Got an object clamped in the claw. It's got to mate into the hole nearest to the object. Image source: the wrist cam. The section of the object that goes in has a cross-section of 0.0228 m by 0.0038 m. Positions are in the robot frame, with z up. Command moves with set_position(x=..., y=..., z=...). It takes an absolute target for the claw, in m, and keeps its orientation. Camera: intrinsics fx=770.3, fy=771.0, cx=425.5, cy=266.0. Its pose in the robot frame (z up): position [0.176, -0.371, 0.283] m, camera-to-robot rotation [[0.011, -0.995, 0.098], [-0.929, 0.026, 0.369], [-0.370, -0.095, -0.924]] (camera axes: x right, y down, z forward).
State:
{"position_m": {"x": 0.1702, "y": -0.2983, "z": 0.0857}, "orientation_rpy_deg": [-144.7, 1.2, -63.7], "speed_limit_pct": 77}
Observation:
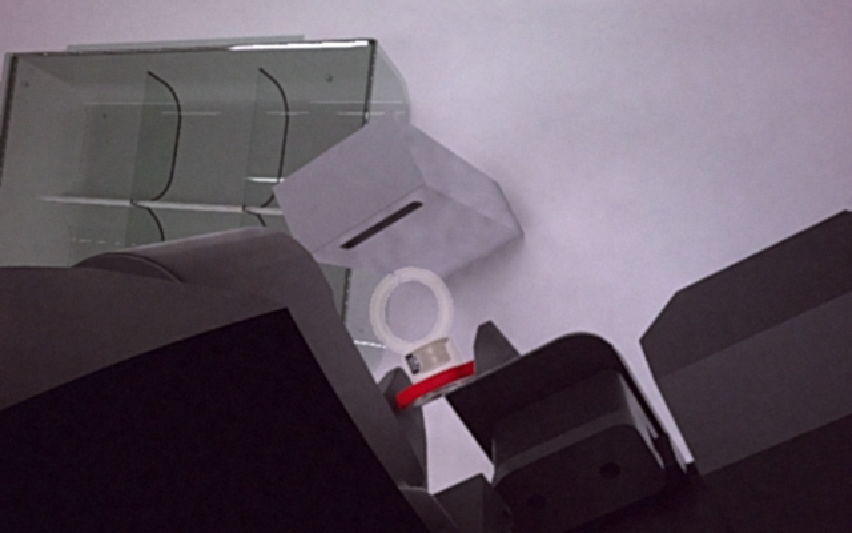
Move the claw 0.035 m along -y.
set_position(x=0.1702, y=-0.3333, z=0.0857)

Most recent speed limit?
77%

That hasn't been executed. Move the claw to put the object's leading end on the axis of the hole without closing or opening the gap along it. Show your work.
Now at {"x": 0.1702, "y": -0.2983, "z": 0.0857}
Move by {"x": 0.0002, "y": -0.0005, "z": -0.0054}
x: 0.1702 + 0.0002 = 0.1704
y: -0.2983 - 0.0005 = -0.2988
z: 0.0857 - 0.0054 = 0.0803
So: set_position(x=0.1704, y=-0.2988, z=0.0803)
